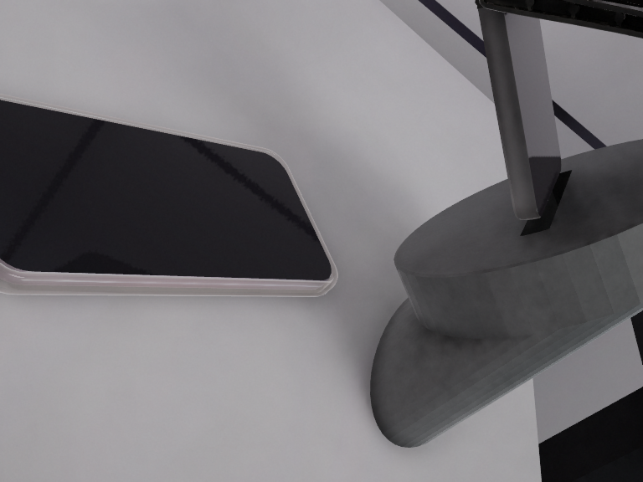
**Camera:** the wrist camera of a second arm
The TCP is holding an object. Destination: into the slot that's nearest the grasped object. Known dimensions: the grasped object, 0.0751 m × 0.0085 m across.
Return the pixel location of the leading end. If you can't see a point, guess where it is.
(541, 194)

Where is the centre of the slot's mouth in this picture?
(548, 199)

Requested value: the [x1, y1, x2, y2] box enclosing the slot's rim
[519, 169, 572, 236]

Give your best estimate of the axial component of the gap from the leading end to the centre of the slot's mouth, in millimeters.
3.0

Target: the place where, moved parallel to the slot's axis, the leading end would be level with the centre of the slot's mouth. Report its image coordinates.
(544, 201)

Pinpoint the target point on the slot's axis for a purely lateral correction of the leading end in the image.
(546, 193)

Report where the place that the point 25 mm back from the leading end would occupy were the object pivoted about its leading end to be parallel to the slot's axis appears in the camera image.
(520, 137)

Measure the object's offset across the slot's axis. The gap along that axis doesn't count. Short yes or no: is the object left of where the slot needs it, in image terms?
Yes

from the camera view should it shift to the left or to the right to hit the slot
to the right

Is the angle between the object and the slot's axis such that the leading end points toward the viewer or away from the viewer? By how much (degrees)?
2° away

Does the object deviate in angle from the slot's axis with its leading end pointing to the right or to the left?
left

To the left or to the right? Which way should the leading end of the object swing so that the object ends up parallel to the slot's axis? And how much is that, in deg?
10° right
